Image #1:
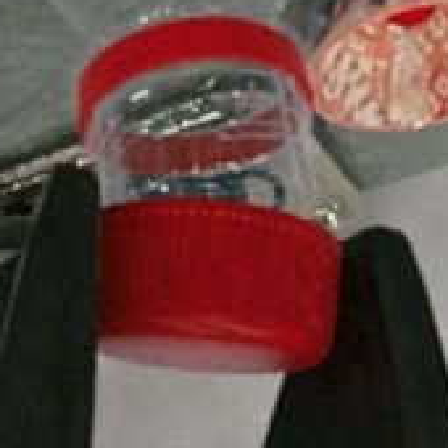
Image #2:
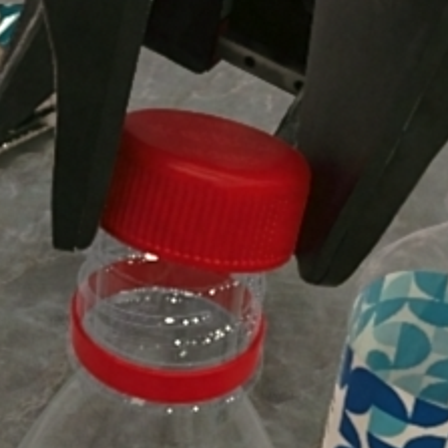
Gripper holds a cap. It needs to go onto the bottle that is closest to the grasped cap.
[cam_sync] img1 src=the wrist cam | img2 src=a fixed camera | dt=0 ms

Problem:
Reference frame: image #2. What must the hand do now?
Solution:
Tilt the cap's rear end 7.4 degrees to the left and 10.7 degrees nearer to the camera, pivoting on its leading end. Shift the cap 1.8 mm to the left and 1.2 mm further from the camera. Then slide it straight on.
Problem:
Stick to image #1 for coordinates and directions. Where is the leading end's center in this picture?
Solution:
(208, 241)
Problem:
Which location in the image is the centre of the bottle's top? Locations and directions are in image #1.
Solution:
(211, 213)
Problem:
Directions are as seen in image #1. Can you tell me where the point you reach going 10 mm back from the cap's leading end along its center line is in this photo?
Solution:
(201, 331)
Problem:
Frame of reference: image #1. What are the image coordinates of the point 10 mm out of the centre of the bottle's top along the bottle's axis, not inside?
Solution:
(223, 297)
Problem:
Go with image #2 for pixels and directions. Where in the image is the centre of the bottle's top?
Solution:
(173, 243)
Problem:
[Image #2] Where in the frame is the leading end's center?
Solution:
(189, 224)
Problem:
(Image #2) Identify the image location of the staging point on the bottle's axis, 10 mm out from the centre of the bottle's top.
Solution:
(180, 181)
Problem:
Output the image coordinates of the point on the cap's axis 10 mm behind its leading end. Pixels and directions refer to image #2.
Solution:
(206, 157)
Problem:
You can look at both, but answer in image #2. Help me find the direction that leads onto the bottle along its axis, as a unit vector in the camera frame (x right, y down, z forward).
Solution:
[-0.02, 0.87, 0.50]
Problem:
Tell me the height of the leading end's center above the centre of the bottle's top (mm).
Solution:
4.1
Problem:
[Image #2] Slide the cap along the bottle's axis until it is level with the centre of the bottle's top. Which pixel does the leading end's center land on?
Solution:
(186, 249)
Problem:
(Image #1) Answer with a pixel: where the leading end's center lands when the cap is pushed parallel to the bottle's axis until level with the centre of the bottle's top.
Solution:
(203, 207)
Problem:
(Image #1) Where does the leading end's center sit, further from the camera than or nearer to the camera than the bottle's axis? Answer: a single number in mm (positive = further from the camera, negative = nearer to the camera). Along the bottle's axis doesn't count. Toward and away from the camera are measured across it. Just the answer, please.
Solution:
-2.1
